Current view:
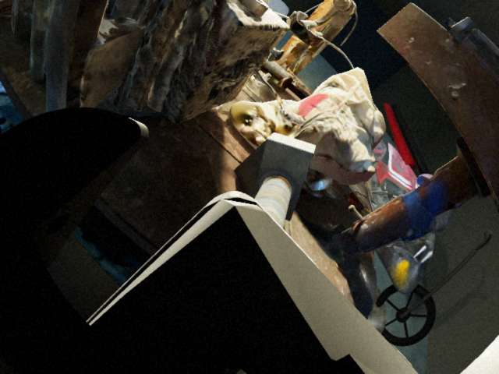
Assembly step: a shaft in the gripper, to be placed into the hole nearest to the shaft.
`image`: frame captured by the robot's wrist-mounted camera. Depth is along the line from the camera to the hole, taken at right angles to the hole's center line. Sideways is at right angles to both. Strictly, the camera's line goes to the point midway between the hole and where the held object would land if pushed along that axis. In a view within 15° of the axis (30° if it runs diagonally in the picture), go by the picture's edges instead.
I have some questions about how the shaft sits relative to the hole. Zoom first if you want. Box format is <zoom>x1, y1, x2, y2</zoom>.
<zoom>220, 150, 320, 250</zoom>
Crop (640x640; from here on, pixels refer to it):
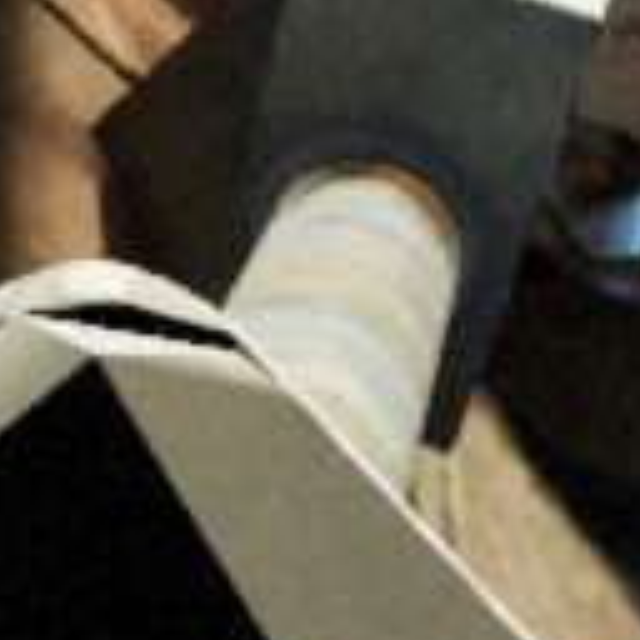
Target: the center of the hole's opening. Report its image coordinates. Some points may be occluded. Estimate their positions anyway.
(361, 242)
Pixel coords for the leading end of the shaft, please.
(364, 251)
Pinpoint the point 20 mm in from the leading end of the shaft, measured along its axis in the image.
(344, 302)
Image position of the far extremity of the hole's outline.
(321, 315)
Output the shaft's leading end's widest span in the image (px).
192
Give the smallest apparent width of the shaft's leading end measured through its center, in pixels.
178
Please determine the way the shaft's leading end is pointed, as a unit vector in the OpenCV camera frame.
[0.24, -0.33, 0.91]
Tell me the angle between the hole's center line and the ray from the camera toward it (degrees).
27
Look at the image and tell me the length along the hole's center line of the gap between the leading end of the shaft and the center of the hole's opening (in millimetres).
5.9
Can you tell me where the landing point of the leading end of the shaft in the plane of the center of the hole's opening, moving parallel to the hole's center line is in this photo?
(372, 235)
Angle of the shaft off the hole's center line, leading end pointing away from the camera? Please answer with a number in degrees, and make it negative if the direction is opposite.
6
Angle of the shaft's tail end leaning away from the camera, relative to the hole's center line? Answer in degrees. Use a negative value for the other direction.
-6
